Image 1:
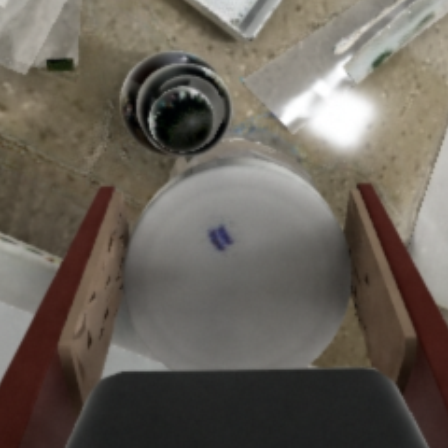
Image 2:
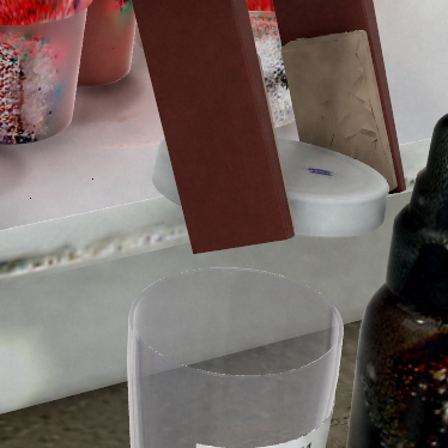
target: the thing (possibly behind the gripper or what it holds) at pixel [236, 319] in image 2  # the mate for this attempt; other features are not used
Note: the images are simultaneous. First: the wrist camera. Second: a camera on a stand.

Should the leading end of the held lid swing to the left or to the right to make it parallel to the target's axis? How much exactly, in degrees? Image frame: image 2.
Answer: 6° right

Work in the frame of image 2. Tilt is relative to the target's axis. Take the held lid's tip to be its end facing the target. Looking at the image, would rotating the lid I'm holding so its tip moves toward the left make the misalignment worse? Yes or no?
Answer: Yes

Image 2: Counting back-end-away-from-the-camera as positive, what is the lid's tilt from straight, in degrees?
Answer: 12 degrees

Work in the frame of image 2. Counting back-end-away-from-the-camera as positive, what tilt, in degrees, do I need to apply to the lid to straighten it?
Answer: -12 degrees

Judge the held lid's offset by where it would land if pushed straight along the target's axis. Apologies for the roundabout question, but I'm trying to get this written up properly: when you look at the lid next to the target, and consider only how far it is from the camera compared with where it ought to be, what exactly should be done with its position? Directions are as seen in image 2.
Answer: Move it closer to the camera

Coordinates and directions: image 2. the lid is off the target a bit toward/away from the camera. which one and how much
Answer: away, 9.9 mm

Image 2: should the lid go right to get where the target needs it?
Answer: no

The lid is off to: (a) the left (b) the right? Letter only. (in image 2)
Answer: b
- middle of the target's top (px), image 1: (250, 225)
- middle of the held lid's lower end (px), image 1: (237, 263)
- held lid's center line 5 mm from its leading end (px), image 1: (237, 272)
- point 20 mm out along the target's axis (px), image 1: (270, 249)
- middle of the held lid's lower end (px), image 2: (267, 199)
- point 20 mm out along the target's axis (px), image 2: (243, 243)
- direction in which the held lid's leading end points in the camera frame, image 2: [-0.19, 0.95, 0.25]
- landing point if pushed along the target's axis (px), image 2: (259, 299)
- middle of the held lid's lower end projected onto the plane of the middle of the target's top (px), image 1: (216, 228)
